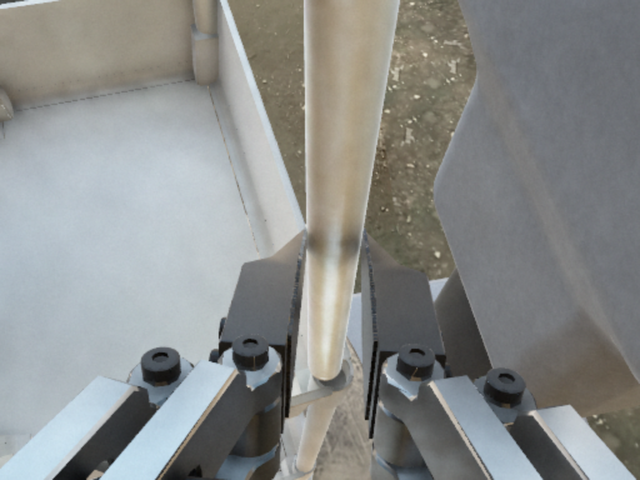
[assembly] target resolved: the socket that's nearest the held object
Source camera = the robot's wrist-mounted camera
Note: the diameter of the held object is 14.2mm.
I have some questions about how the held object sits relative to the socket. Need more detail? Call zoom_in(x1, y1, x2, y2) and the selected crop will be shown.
zoom_in(270, 300, 400, 430)
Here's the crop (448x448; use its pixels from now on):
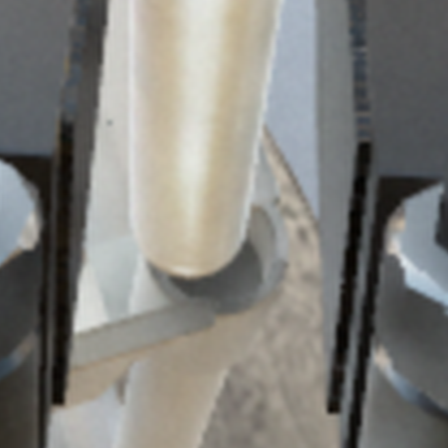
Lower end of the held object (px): (188, 221)
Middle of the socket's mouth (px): (216, 243)
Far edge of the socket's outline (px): (231, 187)
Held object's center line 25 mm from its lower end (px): (193, 158)
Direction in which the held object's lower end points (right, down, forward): [-0.01, 0.47, 0.88]
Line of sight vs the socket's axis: 17 deg
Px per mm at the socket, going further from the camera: 7.8
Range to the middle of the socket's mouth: 26.5 cm
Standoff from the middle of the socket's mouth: 3 mm
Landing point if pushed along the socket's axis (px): (186, 229)
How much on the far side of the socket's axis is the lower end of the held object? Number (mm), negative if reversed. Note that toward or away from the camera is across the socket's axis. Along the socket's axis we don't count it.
+1
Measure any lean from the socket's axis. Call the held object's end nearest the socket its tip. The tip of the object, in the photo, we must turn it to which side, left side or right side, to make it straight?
left
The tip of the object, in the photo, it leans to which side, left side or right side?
right
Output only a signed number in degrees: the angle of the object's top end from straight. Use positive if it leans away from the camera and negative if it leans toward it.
-2
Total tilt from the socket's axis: 3 deg
